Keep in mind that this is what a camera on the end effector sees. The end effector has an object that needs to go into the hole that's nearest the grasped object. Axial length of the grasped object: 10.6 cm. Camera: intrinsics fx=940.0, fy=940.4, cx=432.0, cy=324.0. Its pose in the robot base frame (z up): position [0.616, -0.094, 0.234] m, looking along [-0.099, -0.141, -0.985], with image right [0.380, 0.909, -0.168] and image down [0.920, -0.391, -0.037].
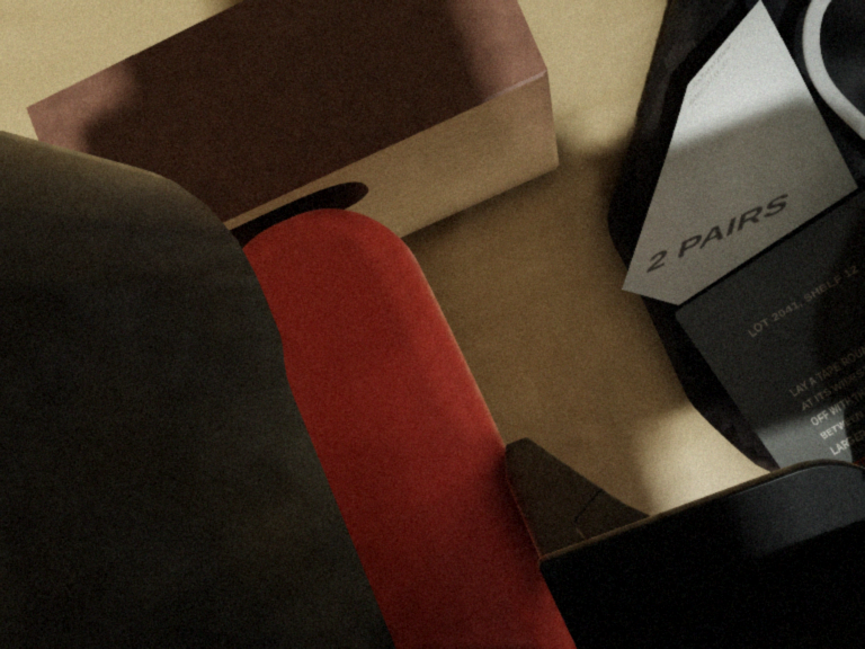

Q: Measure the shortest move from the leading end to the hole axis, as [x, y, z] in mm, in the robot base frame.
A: [0.0, -7.4, -19.5]
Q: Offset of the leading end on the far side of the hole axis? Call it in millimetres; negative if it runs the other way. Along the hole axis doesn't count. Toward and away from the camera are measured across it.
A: -20.7
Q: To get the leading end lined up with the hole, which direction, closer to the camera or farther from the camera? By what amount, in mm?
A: Farther, 20.7 mm
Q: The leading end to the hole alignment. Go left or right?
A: Left
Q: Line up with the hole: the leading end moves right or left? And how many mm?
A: Left, 2.5 mm
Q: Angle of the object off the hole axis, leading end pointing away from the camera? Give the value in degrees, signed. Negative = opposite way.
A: +3
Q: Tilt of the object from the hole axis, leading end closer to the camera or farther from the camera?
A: Farther
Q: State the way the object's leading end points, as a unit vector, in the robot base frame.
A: [-1.00, 0.02, -0.05]
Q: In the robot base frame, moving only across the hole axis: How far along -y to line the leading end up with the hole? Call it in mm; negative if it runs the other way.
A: +7.4
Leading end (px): (294, 222)
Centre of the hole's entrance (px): (280, 224)
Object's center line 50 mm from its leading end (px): (396, 500)
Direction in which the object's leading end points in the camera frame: [-0.36, -0.92, 0.15]
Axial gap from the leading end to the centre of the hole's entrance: 6.1 mm
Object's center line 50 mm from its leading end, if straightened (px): (404, 496)
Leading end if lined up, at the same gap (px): (292, 252)
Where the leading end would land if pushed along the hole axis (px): (281, 190)
